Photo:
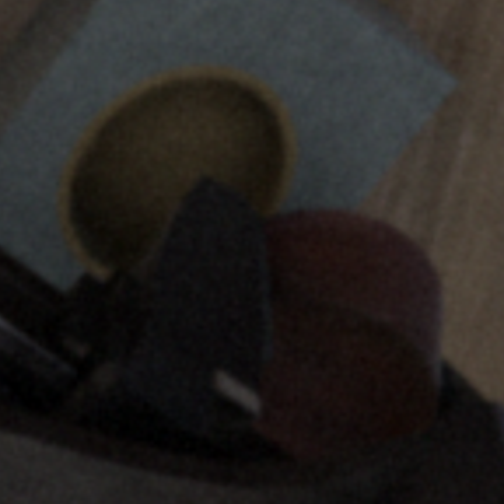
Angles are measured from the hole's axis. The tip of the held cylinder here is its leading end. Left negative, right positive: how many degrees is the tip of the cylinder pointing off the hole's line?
24.1°
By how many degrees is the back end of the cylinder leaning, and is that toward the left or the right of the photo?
24.1°, toward the left.
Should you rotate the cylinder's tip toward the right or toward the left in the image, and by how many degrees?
Toward the left, 24.1°
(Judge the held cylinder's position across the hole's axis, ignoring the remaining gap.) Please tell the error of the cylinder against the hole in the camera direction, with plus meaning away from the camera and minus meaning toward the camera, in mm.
+5.4 mm
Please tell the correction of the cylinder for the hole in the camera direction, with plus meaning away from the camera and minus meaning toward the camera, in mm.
-5.4 mm
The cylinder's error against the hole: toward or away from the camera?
Away
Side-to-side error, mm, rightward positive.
13.8 mm
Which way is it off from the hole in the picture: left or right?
Right
